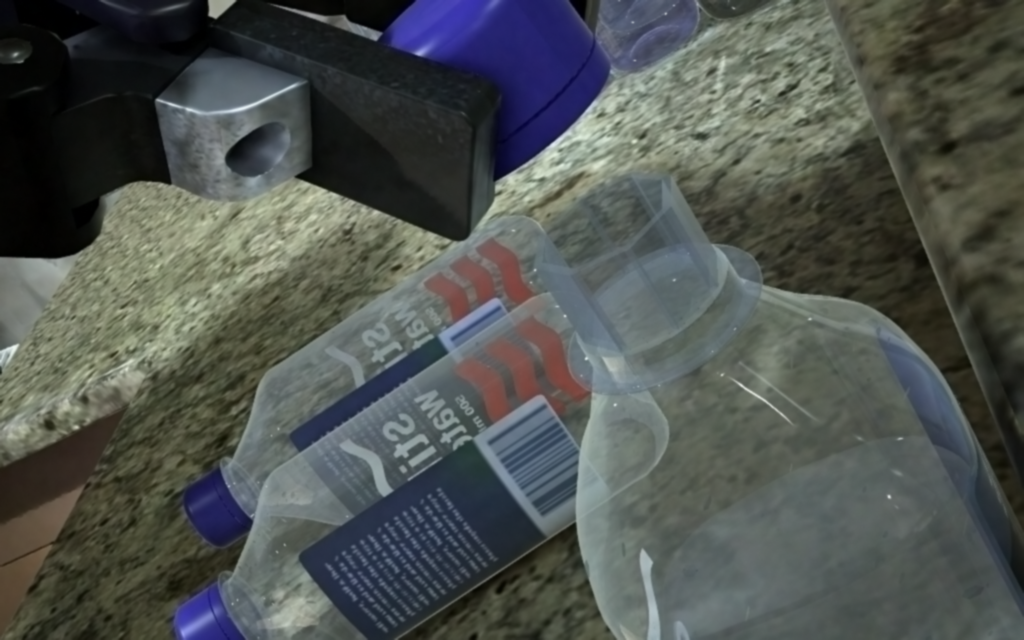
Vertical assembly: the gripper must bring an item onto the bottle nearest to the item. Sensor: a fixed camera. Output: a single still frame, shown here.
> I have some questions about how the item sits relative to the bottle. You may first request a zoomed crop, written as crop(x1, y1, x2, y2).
crop(290, 0, 780, 490)
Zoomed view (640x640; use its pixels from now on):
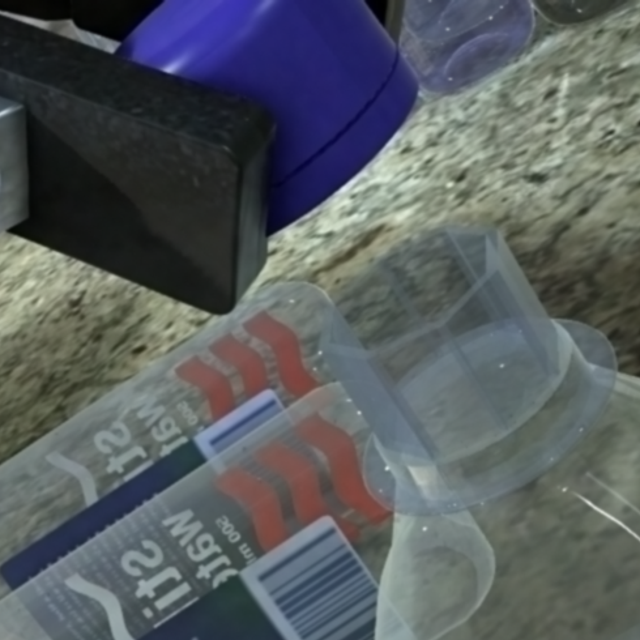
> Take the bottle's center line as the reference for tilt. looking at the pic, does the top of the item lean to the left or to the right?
left
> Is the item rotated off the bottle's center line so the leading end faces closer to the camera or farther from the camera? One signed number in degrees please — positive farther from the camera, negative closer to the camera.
-3
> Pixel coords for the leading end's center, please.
[307, 161]
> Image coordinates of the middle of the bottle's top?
[407, 289]
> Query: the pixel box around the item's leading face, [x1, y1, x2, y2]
[200, 70, 421, 254]
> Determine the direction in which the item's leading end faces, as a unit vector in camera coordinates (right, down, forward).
[0.60, 0.70, 0.39]
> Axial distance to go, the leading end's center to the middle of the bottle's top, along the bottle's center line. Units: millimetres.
18.7 mm
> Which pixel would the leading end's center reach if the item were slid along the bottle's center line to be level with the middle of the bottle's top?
[392, 294]
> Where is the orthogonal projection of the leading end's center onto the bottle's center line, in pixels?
[322, 154]
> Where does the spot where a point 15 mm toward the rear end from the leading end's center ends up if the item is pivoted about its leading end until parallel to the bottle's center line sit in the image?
[232, 44]
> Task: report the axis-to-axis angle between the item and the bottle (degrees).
6
